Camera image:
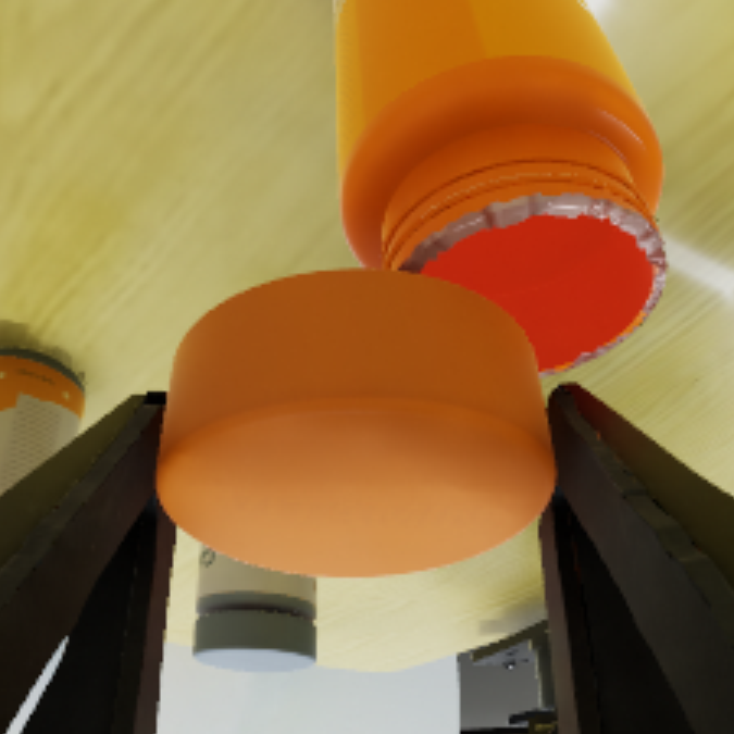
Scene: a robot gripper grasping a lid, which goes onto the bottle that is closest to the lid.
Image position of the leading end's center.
(354, 392)

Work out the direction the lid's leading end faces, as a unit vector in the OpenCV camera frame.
[0.01, -0.64, 0.77]

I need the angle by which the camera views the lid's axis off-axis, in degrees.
56 degrees

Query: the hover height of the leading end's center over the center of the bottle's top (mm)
7.3 mm

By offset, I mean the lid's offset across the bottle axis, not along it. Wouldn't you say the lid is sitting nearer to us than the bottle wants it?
No

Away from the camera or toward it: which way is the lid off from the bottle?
away

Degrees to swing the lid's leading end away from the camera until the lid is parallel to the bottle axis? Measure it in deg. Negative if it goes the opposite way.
-3

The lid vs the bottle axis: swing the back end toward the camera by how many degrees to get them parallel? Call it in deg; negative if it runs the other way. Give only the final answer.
-3

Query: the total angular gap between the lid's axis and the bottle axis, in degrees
3 degrees
